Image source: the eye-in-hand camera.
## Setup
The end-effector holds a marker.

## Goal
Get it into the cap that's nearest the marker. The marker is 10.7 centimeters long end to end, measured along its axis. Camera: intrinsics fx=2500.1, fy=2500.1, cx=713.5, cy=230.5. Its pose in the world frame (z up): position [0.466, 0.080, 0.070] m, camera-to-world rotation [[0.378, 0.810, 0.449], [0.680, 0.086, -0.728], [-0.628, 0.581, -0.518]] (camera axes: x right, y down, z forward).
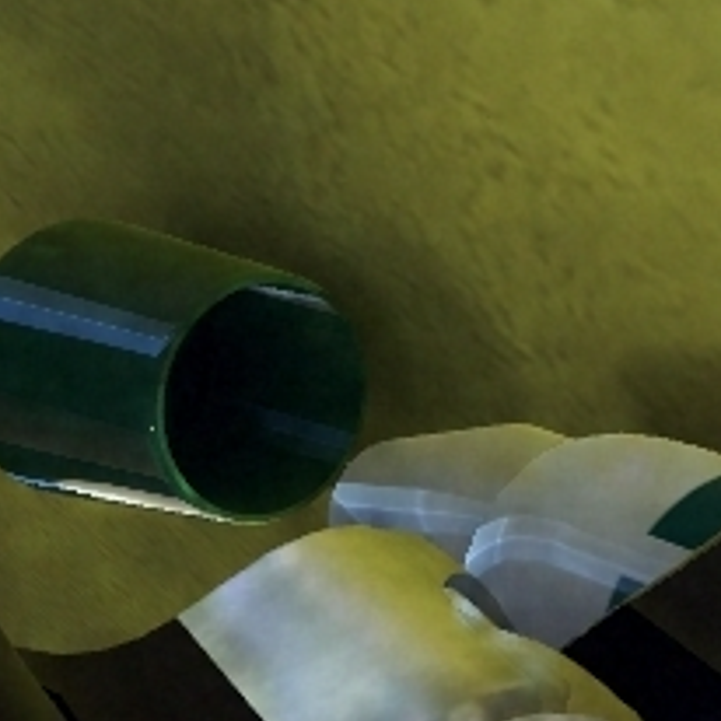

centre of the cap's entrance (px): (266, 399)
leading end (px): (384, 507)
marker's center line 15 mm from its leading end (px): (555, 575)
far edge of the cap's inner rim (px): (358, 424)
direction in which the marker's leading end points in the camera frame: [-0.70, -0.17, 0.69]
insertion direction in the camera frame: [-0.68, -0.08, 0.73]
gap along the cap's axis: 15 mm
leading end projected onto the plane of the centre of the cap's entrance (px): (241, 467)
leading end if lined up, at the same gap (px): (410, 433)
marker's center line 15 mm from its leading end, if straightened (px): (550, 553)

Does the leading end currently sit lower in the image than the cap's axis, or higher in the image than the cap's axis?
lower

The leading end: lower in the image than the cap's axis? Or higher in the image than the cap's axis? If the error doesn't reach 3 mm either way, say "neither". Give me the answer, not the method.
lower

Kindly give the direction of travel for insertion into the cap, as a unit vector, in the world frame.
[0.00, -1.00, 0.01]

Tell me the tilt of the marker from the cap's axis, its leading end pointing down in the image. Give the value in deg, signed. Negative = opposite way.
-4

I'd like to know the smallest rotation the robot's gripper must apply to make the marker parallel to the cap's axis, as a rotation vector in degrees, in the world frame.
[-1, 0, 5]

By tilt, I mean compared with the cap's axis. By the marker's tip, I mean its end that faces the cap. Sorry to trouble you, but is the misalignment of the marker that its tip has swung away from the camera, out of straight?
No

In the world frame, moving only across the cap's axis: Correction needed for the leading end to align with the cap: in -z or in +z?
-z

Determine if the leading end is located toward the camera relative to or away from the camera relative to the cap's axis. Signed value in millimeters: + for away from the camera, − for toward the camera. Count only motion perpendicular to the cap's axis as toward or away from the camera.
0

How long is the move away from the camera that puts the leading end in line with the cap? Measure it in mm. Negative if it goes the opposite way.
0

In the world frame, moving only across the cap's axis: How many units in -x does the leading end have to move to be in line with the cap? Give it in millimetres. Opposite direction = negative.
2
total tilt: 5°
